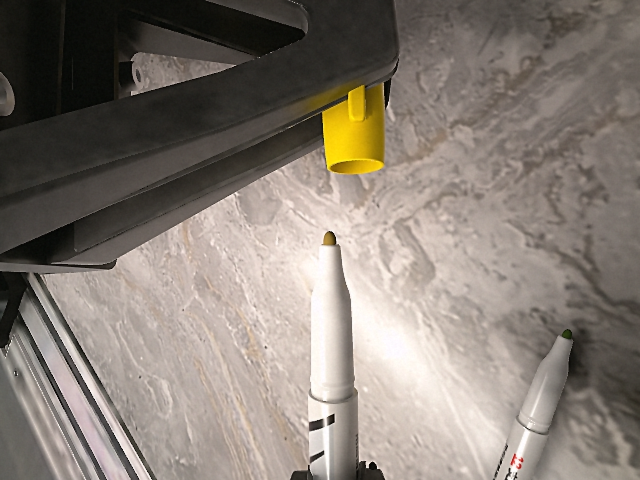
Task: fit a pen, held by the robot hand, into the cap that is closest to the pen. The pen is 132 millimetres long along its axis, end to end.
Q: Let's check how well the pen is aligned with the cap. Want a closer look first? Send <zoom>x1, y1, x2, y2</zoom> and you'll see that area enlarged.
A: <zoom>160, 100, 440, 380</zoom>
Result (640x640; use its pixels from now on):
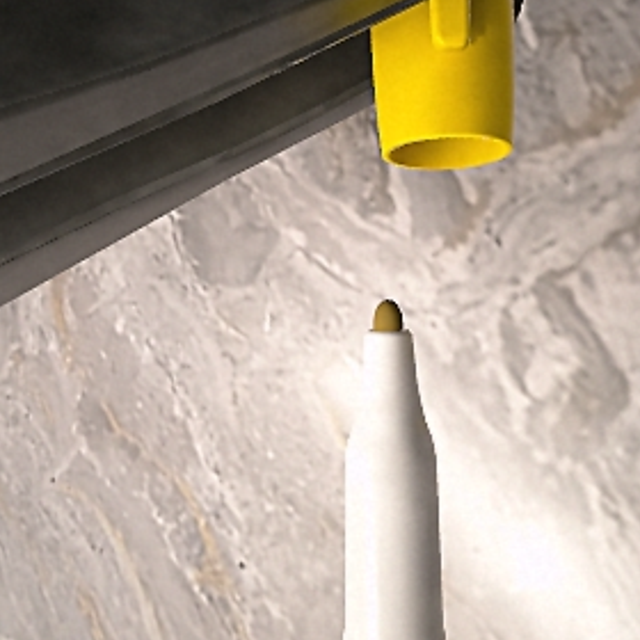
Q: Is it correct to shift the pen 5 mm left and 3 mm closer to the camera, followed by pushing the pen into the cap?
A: Not yet. That move goes the wrong way. Swing the pen's tail end 11° closer to the camera, pivoting on its leading end. Move the pen 5 mm right and 3 mm closer to the camera. Then guide it straight in.
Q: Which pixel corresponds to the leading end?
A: [387, 299]
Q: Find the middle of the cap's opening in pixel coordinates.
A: [447, 153]
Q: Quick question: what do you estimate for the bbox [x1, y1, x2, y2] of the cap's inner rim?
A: [389, 137, 505, 168]
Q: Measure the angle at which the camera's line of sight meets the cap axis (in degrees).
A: 75
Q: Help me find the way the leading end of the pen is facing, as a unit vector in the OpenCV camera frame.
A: [-0.02, -1.00, -0.10]
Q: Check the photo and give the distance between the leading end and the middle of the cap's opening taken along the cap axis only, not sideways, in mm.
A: 12
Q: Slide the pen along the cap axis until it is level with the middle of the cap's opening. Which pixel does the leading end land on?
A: [382, 165]
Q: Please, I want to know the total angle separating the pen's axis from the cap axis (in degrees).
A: 11
